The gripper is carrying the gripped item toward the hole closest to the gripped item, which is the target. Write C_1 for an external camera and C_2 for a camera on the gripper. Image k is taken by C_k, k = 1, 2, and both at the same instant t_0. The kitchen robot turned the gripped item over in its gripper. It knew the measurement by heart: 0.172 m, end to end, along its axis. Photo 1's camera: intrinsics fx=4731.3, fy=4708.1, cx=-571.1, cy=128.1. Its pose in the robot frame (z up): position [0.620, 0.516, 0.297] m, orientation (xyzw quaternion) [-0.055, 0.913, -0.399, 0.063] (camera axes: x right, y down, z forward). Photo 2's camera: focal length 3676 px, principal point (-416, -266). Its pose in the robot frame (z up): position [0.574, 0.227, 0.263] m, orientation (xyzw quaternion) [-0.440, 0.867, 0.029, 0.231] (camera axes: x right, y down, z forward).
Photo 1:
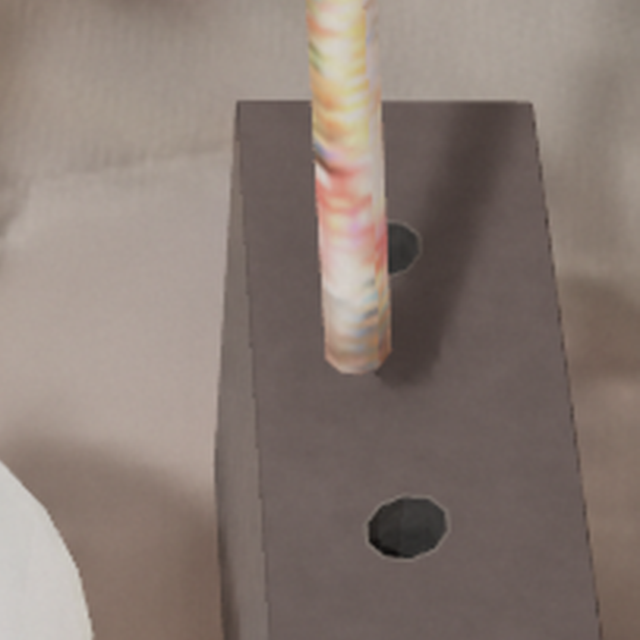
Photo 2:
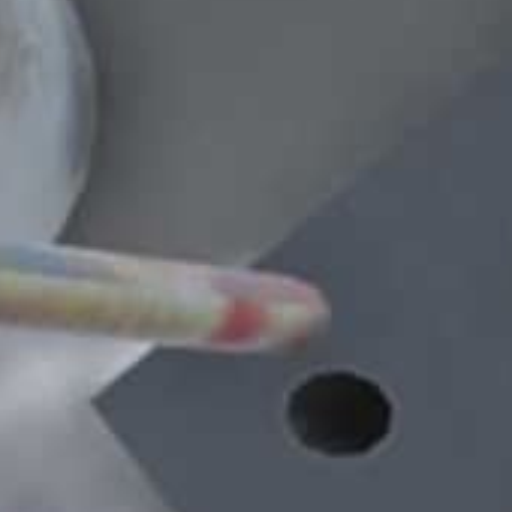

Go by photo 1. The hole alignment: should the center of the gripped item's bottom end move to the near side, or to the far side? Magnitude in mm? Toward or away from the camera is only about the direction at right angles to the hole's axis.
near side, 3.4 mm
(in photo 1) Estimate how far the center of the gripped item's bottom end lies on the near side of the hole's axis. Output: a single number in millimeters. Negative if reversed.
-3.4
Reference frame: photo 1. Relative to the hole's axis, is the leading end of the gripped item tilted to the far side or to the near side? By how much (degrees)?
far side, 5 degrees
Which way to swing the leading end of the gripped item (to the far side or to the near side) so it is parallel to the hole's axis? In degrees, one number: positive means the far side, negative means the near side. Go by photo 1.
-5
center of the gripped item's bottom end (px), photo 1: (358, 353)
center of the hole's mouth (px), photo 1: (407, 527)
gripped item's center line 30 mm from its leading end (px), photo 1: (344, 67)
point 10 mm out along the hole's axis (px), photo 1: (416, 433)
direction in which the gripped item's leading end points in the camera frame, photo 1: [0.17, 0.68, 0.71]
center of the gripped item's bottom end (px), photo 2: (287, 316)
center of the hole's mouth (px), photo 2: (339, 414)
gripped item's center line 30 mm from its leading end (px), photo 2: (69, 292)
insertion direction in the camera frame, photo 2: [0.43, 0.15, 0.89]
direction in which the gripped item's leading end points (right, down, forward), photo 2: [0.53, 0.17, 0.83]
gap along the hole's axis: 14.1 mm
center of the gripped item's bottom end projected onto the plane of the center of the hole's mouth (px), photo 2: (345, 319)
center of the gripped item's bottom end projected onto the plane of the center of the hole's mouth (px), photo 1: (346, 486)
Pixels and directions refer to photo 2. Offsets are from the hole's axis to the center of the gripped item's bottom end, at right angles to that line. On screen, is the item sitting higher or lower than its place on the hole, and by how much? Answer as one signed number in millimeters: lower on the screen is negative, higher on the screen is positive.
+5.7 mm
